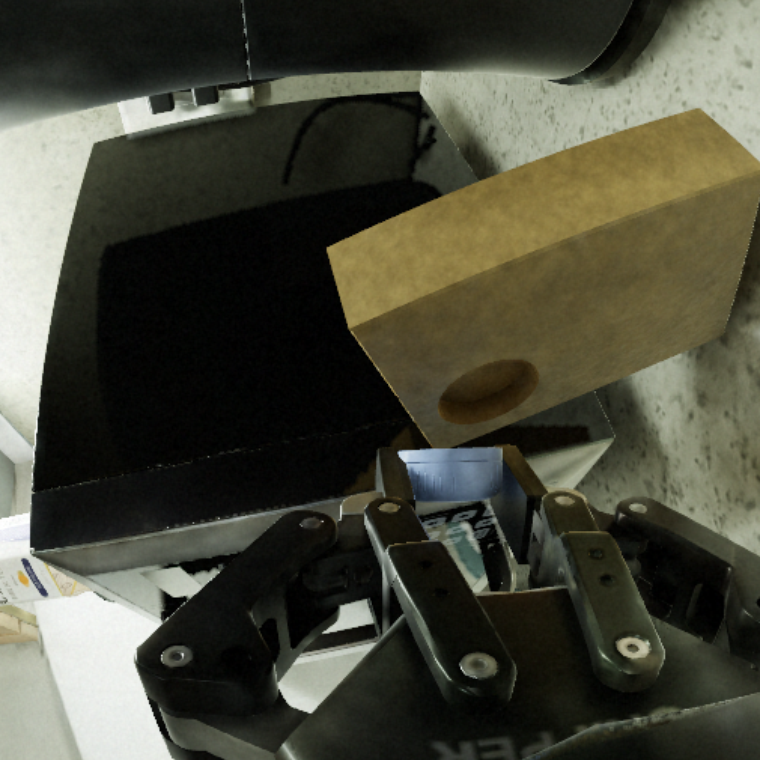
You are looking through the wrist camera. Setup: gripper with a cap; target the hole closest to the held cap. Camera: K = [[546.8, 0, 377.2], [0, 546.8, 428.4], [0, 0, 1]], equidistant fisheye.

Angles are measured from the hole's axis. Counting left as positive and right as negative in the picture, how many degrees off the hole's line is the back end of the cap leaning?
18.7°
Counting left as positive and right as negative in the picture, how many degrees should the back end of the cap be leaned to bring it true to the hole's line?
-18.7°
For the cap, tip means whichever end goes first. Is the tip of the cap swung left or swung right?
It's swung right.
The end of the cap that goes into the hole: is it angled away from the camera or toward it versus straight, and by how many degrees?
Toward the camera, 22.5°
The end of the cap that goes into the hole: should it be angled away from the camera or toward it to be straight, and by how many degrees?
Away from the camera, 22.5°
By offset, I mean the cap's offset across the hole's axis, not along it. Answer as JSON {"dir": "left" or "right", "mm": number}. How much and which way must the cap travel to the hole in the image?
{"dir": "right", "mm": 17.6}
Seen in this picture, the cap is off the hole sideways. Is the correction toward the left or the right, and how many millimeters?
Toward the right, 17.6 mm
